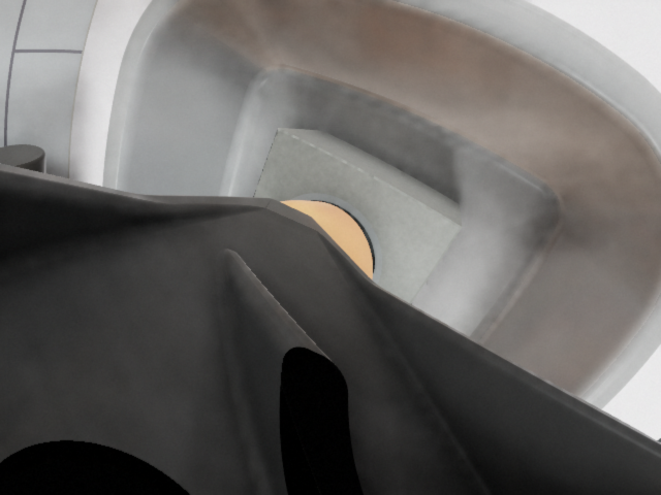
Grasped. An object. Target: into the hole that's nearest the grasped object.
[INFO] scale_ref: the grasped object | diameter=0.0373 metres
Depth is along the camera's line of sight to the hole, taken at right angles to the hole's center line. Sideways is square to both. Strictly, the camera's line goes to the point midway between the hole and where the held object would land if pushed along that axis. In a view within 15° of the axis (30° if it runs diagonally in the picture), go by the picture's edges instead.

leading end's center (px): (314, 264)
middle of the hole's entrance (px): (319, 256)
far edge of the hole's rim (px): (286, 284)
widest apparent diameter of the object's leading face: 123 px
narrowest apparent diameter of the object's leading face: 107 px
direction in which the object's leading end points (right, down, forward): [0.43, -0.11, 0.89]
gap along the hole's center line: 12.6 mm
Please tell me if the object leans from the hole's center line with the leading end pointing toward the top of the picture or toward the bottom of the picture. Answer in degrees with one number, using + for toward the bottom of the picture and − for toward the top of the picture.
+11
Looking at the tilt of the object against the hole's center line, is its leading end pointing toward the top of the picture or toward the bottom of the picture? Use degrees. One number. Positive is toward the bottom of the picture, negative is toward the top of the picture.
+11
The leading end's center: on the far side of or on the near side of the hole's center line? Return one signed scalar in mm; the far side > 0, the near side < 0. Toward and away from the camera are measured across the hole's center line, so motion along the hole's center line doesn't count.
-4.3
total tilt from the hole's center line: 12 deg
